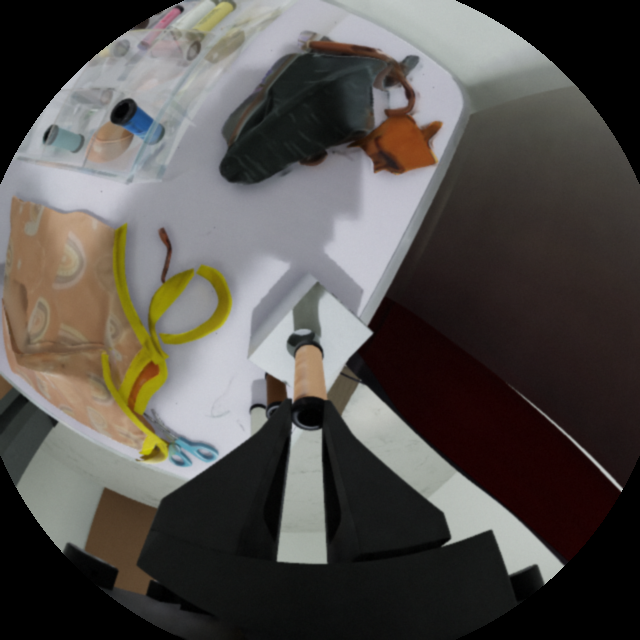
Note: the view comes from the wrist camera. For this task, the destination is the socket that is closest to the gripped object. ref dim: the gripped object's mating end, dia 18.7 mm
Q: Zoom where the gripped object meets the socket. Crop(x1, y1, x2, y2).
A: crop(250, 310, 380, 440)
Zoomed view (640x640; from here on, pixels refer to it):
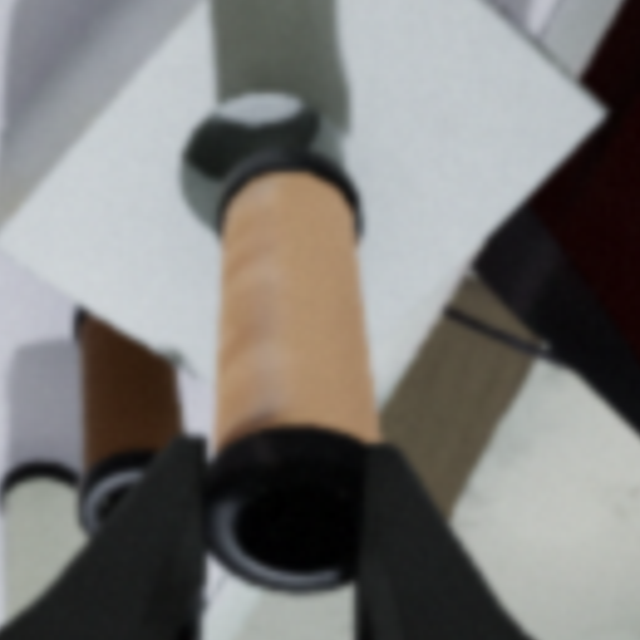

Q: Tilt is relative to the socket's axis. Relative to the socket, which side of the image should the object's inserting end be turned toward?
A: Left

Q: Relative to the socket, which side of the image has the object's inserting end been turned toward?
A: Right

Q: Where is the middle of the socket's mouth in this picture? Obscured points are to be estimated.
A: (263, 171)

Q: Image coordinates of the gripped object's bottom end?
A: (289, 208)

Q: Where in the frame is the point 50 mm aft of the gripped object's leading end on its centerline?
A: (283, 478)

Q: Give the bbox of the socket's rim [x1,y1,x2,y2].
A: [178, 93, 345, 244]

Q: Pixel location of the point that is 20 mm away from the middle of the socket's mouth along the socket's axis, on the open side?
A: (286, 244)

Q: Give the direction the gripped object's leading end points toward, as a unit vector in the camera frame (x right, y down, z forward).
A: [-0.03, -0.39, 0.92]

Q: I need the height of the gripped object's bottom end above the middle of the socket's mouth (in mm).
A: 11.5 mm

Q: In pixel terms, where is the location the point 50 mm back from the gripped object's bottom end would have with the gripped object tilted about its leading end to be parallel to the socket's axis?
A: (377, 463)

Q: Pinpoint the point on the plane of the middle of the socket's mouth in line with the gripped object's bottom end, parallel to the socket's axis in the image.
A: (275, 168)
